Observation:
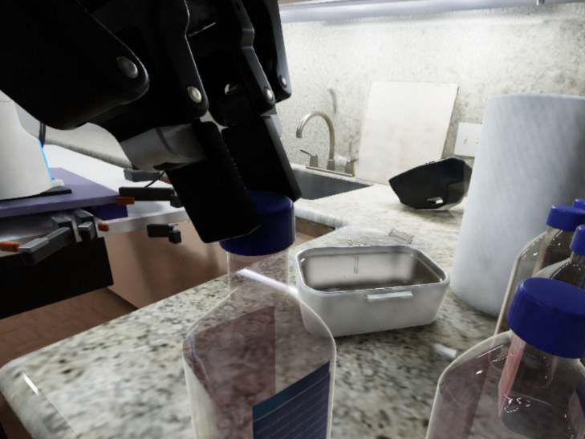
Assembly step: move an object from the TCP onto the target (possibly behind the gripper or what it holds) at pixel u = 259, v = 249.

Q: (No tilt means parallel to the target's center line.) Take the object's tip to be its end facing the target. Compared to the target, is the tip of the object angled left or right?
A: Right.

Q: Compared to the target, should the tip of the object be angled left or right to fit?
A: Left.

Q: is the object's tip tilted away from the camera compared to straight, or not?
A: yes

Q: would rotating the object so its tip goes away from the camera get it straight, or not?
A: no
